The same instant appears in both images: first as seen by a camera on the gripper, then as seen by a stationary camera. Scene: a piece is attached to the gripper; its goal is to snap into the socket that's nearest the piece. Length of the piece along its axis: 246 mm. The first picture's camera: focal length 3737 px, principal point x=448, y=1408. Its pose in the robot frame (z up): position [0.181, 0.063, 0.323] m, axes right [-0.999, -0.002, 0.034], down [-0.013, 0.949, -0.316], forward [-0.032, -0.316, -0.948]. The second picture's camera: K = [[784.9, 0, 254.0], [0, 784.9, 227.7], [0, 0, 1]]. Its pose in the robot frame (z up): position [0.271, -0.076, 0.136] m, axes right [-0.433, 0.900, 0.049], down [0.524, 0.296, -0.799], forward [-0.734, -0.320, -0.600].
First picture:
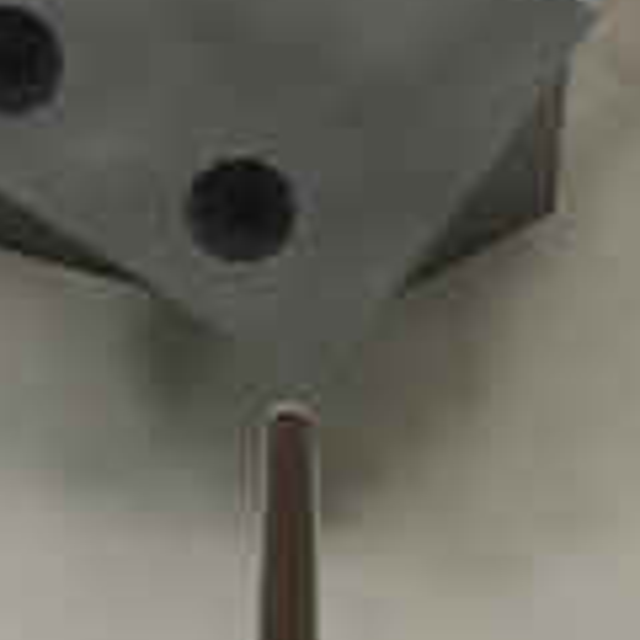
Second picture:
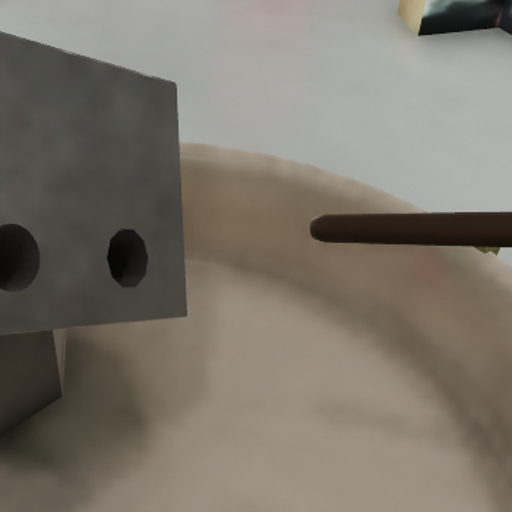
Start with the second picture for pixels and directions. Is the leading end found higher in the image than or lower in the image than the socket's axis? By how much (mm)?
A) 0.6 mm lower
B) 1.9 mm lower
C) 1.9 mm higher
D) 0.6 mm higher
C
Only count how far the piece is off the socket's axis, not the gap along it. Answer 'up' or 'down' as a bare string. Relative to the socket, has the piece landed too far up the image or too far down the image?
up
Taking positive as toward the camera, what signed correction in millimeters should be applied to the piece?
+4.3 mm
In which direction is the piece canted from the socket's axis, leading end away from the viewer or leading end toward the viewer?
Toward
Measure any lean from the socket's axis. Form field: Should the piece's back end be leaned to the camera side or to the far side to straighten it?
The back end should be leaned 4.1° to the camera side.
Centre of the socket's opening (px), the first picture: x=241, y=211
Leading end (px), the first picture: x=289, y=419
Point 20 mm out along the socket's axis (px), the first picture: x=234, y=331
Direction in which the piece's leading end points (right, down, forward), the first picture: [-0.02, -0.79, 0.61]
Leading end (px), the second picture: x=314, y=228
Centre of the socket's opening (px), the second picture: x=128, y=258
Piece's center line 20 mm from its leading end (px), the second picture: x=452, y=229
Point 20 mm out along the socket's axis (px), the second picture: x=228, y=249
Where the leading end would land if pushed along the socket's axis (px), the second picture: x=144, y=245
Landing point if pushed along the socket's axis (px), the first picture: x=295, y=217
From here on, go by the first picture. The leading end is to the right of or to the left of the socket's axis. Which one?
Right
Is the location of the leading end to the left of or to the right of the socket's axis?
Right
